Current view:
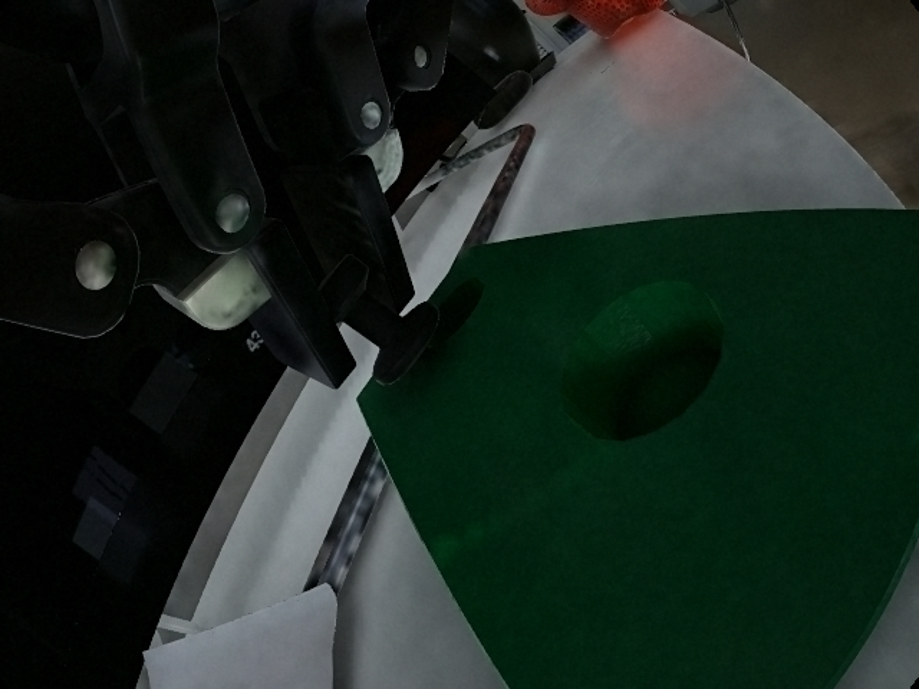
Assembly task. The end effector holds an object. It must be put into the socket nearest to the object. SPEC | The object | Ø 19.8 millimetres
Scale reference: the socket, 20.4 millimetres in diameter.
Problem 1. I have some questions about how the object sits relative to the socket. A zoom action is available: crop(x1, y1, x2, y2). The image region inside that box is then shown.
crop(300, 170, 590, 460)
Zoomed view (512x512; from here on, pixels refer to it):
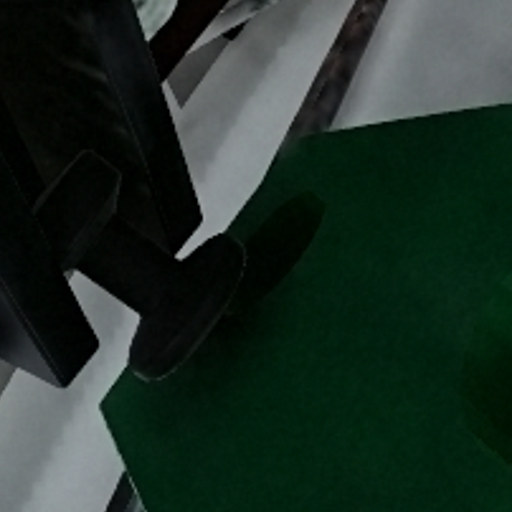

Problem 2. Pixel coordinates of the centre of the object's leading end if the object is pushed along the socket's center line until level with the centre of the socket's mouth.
[226, 336]

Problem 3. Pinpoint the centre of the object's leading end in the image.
[195, 313]

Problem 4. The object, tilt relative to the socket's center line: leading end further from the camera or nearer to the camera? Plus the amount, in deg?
2° nearer

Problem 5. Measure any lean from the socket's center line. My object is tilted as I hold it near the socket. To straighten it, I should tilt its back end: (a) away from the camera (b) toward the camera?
b

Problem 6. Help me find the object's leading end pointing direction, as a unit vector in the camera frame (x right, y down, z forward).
[0.75, 0.56, 0.35]

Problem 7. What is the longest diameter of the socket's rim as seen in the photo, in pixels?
157

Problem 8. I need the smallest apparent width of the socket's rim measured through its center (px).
52

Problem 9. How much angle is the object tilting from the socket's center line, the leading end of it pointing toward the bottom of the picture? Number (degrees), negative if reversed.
-1

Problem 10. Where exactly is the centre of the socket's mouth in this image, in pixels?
[269, 250]

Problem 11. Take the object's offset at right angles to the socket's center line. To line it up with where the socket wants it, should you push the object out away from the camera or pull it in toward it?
Push out

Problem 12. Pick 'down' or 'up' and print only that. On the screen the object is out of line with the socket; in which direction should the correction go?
up

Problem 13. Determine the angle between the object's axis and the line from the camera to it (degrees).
75

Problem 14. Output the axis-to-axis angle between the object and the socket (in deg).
2

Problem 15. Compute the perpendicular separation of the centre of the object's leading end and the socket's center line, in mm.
14
